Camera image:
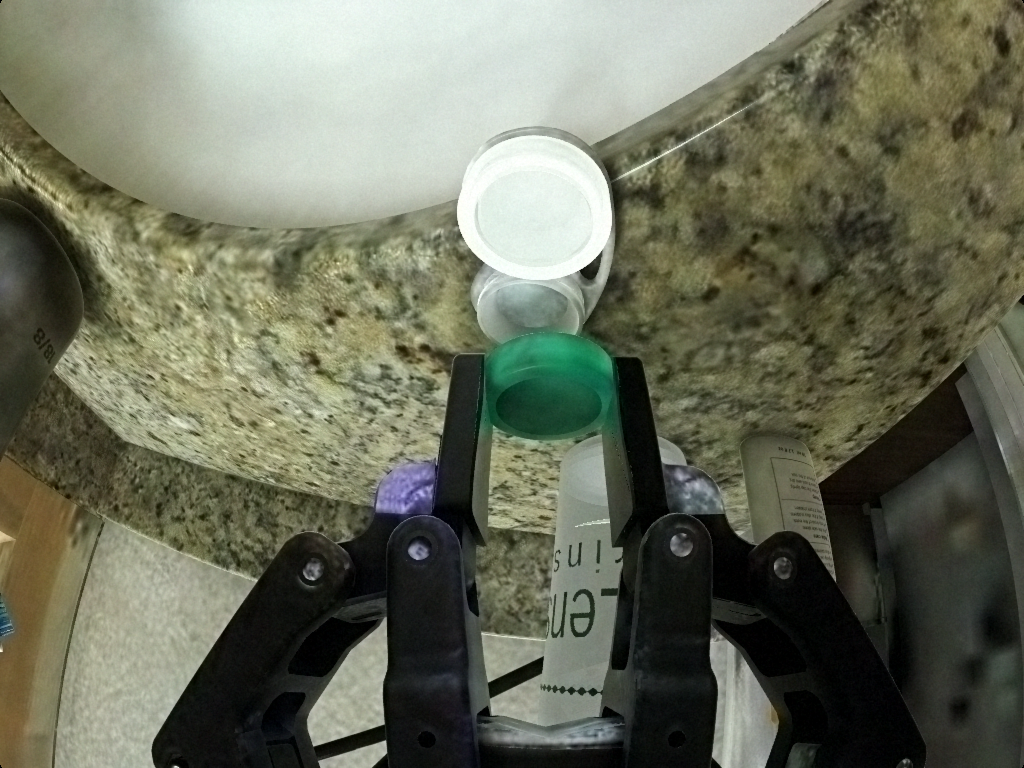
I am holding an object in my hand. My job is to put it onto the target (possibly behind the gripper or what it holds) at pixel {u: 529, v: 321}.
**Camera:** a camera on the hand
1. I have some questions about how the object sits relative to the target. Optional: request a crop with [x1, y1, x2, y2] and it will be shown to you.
[480, 250, 710, 480]
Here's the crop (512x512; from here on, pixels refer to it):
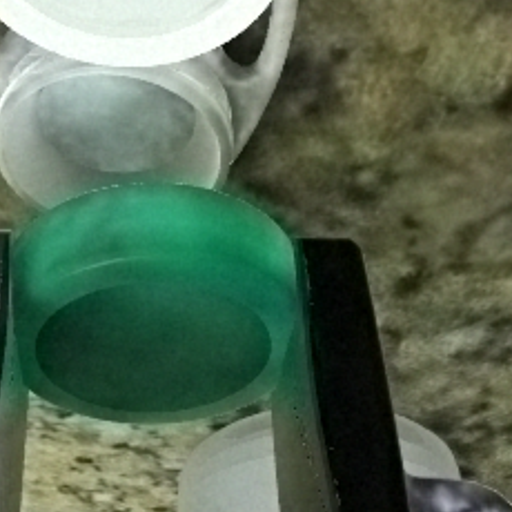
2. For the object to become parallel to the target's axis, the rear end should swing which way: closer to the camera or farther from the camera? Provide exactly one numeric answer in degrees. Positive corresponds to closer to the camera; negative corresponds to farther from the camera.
-0.8
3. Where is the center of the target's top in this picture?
[111, 158]
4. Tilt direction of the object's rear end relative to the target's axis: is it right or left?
right
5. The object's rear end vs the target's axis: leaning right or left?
right
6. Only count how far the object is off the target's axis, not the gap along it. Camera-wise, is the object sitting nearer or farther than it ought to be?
farther
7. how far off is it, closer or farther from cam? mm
farther, 2.8 mm
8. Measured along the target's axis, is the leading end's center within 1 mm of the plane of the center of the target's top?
no
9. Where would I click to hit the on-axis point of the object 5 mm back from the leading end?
[152, 320]
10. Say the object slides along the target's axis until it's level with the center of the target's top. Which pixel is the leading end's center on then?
[159, 180]
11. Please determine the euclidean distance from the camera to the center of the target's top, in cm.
11.0 cm
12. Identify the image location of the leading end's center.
[151, 281]
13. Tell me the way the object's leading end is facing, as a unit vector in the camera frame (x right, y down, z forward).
[0.03, -0.80, 0.59]
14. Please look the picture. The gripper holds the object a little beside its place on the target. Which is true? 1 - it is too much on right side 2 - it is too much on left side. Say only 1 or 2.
1
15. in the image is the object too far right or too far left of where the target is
too far right
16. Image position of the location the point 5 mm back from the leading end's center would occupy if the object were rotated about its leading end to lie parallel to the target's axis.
[148, 320]
